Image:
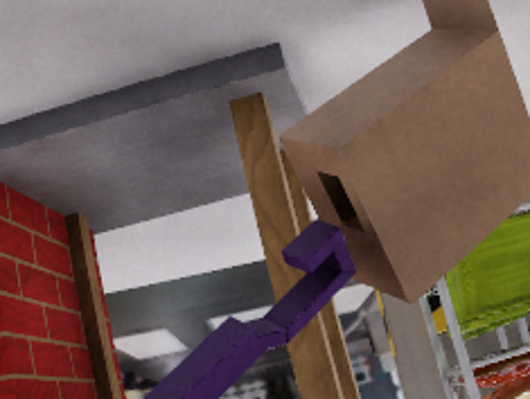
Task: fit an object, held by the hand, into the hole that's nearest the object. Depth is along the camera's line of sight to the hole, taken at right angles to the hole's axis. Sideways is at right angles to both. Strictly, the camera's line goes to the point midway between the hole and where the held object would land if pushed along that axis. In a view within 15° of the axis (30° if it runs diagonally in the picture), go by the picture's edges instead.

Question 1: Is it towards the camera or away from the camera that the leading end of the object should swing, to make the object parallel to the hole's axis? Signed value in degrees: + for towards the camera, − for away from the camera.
+6
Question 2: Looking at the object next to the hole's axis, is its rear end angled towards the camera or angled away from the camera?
towards
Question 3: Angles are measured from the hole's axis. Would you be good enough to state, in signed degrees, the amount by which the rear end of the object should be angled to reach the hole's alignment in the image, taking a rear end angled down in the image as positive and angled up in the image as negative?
-5°
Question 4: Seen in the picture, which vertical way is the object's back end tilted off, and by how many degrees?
Down, 5°
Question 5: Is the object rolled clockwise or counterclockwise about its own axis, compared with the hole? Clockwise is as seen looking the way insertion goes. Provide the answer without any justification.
clockwise
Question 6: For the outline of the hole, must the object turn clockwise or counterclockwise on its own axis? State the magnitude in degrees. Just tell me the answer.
11 degrees counterclockwise
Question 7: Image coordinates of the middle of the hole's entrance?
(340, 201)
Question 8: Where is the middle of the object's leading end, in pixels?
(336, 245)
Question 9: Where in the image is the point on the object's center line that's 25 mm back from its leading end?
(264, 317)
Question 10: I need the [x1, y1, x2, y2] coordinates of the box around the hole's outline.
[316, 170, 365, 232]
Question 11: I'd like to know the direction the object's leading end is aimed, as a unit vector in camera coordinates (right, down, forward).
[0.60, -0.55, 0.59]
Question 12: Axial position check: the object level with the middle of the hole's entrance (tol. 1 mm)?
no
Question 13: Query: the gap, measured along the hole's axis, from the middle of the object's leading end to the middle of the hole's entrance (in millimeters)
7
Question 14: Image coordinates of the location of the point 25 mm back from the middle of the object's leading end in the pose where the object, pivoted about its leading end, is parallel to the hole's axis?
(254, 311)
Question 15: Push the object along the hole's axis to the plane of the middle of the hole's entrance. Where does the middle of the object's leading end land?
(358, 228)
